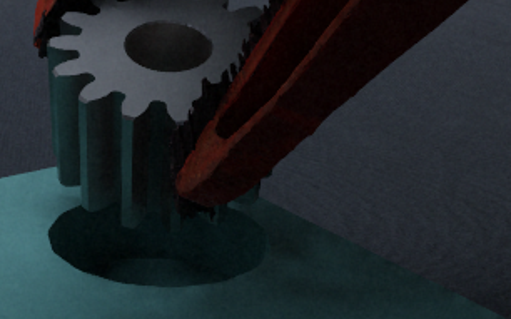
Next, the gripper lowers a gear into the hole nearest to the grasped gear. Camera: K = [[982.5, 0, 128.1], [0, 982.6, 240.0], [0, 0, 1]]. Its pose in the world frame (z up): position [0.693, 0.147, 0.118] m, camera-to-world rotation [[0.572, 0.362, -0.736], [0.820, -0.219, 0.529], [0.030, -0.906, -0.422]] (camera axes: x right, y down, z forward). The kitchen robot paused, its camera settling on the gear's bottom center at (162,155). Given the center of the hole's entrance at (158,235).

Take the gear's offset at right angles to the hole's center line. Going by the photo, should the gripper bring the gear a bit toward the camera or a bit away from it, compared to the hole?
A bit toward the camera, 6.2 mm.

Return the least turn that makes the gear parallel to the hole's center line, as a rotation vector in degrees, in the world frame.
[-13, -17, 0]

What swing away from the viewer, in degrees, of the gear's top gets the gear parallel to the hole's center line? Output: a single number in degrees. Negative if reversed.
21

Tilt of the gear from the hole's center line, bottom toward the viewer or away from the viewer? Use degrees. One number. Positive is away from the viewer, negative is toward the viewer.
21

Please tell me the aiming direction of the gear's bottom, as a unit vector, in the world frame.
[-0.29, 0.22, -0.93]

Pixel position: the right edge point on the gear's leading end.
(272,160)

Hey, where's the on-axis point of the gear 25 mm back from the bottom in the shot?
(168,48)

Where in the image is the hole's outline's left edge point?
(48,230)

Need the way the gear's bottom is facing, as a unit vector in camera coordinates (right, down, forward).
[-0.01, 0.69, 0.72]

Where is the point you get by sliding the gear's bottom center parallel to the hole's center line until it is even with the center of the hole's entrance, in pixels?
(159,222)

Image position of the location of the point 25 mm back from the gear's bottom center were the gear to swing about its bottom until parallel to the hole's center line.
(168,26)

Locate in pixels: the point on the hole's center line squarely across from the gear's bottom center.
(162,166)

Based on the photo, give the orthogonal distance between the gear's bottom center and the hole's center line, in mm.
6.2 mm
